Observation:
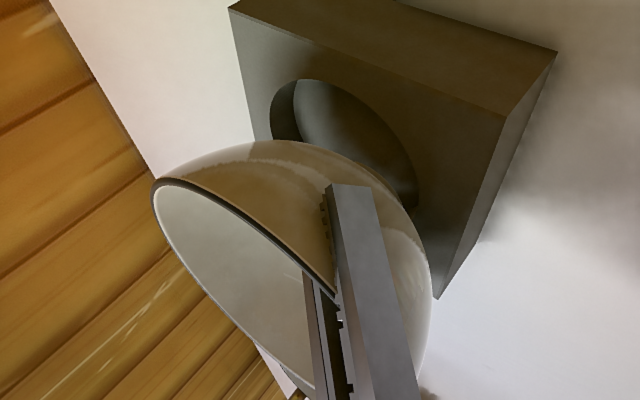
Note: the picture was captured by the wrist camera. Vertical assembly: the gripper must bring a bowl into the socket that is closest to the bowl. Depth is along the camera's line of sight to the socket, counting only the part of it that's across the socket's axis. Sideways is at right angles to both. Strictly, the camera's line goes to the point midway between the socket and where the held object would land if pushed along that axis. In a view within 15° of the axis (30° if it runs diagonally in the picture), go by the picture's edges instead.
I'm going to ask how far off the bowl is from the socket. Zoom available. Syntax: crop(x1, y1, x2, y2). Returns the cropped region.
crop(160, 20, 500, 360)
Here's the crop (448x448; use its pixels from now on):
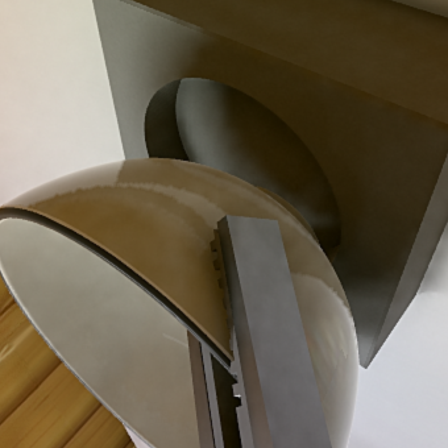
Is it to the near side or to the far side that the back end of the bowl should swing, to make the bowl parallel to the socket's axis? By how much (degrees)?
0°
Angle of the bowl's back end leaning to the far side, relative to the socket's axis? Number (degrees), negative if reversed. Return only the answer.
0
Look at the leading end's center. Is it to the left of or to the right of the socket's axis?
right
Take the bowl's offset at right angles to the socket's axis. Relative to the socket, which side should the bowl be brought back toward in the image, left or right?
Left
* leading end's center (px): (268, 234)
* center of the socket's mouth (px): (233, 188)
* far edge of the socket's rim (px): (197, 232)
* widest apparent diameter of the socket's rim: 245 px
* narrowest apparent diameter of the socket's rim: 140 px
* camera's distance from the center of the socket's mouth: 18.6 cm
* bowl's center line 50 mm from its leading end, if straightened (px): (167, 342)
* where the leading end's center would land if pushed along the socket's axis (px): (272, 229)
